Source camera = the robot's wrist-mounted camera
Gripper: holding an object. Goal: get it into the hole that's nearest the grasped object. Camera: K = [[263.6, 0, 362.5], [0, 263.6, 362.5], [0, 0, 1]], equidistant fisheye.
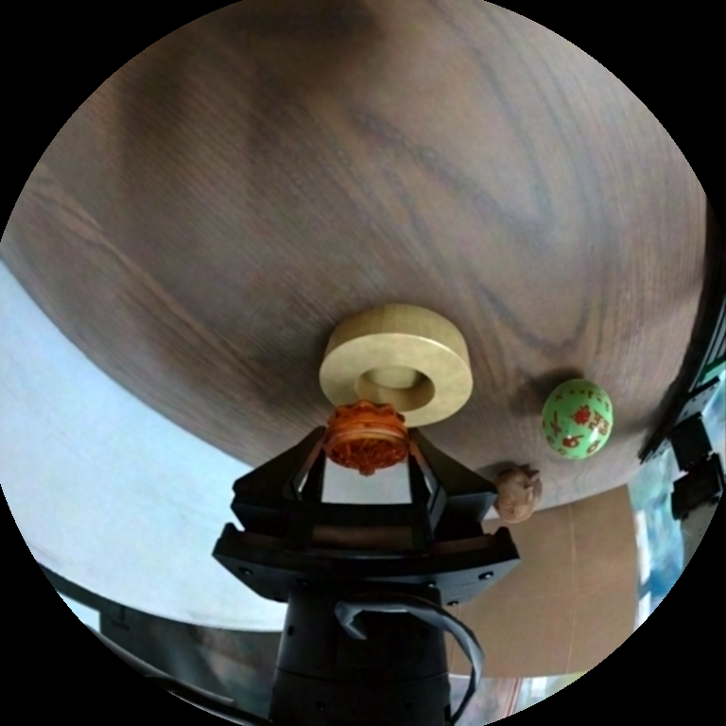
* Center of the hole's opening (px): (394, 391)
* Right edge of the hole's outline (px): (434, 395)
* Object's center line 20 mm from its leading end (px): (366, 449)
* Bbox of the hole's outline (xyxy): [355, 364, 435, 412]
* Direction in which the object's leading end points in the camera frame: [0.00, -0.70, 0.71]
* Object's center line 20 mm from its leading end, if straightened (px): (362, 450)
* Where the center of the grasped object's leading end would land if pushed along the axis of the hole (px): (370, 395)
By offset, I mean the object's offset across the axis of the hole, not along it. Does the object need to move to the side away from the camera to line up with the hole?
No
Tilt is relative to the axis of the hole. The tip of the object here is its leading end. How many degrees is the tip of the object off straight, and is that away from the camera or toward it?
4°, away from the camera
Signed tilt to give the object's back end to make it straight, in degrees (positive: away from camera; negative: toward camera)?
+4°
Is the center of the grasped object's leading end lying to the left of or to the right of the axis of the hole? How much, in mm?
16 mm left
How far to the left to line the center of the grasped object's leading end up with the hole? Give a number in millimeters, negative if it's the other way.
-16
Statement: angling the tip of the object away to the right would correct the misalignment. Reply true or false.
true
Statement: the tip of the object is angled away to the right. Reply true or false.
false
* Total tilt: 9°
